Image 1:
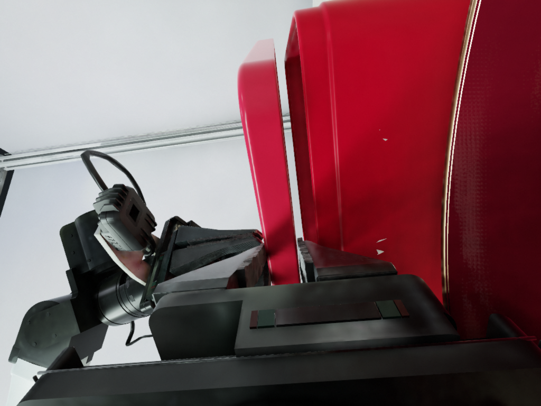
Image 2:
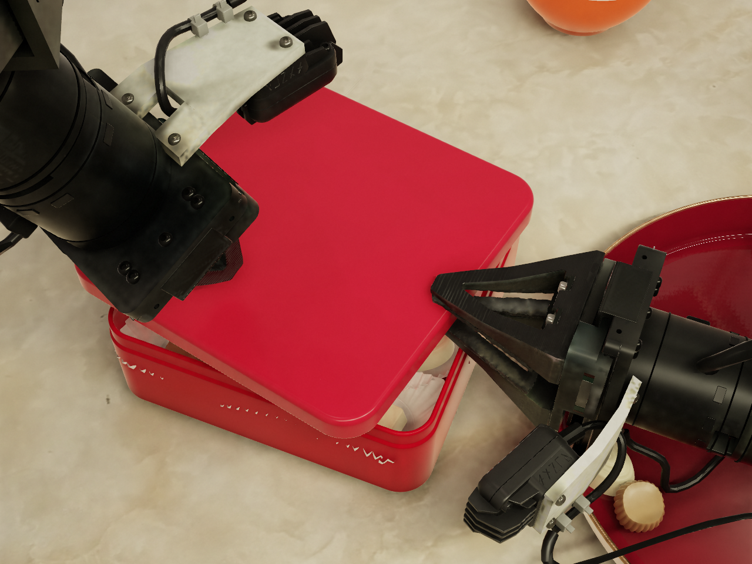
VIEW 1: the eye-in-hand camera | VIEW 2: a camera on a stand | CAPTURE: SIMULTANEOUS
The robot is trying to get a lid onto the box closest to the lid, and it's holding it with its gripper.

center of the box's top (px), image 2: [325, 252]

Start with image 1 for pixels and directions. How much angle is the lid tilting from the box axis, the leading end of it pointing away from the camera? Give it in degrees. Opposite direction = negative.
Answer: -1

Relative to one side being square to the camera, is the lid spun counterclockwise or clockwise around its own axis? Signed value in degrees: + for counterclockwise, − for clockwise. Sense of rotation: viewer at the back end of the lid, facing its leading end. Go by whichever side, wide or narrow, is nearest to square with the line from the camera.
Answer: -28

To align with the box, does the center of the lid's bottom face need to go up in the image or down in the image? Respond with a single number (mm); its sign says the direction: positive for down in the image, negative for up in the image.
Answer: 1

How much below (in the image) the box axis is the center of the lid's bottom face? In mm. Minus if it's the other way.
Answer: -1
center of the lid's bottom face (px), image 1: [289, 182]
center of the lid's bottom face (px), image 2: [310, 240]

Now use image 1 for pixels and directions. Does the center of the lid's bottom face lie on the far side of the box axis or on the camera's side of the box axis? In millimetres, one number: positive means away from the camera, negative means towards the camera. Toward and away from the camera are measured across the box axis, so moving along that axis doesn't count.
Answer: 8

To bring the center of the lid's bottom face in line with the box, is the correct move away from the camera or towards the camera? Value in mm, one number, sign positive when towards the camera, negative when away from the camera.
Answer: 8
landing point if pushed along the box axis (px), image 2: [311, 250]
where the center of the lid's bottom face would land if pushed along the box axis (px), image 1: [301, 180]
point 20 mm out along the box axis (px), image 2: [324, 229]
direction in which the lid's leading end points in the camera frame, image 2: [0.00, 0.61, 0.79]
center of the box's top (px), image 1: [301, 181]
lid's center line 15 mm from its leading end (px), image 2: [309, 222]

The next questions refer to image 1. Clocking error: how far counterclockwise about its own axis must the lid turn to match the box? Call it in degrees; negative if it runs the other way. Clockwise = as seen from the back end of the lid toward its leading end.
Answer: 12

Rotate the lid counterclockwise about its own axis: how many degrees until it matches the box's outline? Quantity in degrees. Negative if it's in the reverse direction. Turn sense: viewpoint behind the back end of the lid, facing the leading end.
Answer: 12
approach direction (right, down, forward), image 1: [0.99, -0.12, -0.06]
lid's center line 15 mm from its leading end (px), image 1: [269, 184]
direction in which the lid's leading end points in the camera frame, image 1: [0.99, -0.11, -0.07]
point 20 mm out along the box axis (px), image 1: [274, 185]

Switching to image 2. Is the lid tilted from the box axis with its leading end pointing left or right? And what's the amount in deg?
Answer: right, 1°

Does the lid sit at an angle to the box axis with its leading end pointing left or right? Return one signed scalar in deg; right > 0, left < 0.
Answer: 1
